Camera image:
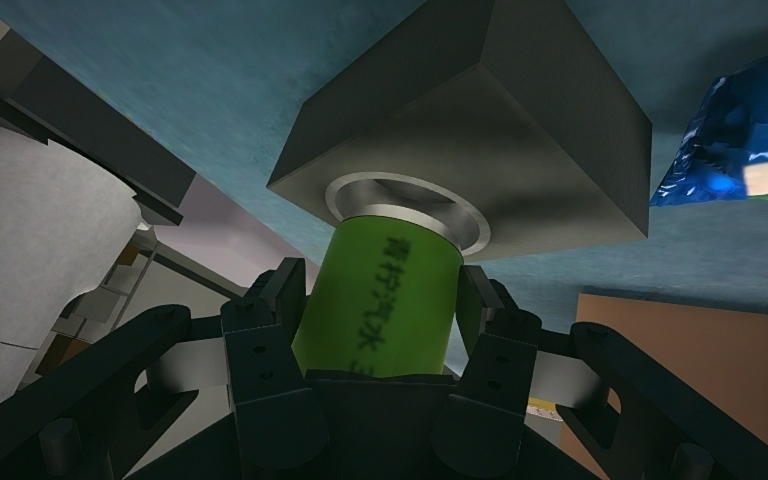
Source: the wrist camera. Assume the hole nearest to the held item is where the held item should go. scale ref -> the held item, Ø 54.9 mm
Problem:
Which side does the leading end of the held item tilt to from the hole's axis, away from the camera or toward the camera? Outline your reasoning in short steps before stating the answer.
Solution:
If it were straight, the held item would be seen about 67° from end-on
It's seen about 64° from end-on
Its tail end leans 67 - 64 = 3° toward the camera, so its leading end points away from the camera
Answer: Away

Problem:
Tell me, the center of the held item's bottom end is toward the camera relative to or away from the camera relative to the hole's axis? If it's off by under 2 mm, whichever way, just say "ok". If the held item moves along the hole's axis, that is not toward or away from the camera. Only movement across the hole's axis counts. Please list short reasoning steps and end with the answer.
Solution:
Leading end at (402, 236), hole at (405, 221)
Gap along the axis ≈ 2.4 mm
Pushed straight in, it lands at (403, 231)
Its miss has a component of 10.6 px away from the camera
Scale that way ≈ 1.02 px/mm
Offset = 10.6 / 1.02 = 10.4 mm
Answer: Away

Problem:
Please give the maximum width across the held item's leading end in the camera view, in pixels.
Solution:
119 px

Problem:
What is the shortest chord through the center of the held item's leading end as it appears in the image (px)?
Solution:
53 px

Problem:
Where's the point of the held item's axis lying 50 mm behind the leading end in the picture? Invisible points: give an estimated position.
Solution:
(368, 353)

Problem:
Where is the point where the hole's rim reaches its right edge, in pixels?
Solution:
(476, 241)

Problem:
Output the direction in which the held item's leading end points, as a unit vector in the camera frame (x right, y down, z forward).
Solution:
[0.27, -0.86, 0.43]

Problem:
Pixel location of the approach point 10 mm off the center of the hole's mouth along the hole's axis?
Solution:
(398, 243)

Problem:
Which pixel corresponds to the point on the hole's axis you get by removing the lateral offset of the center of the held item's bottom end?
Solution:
(403, 226)
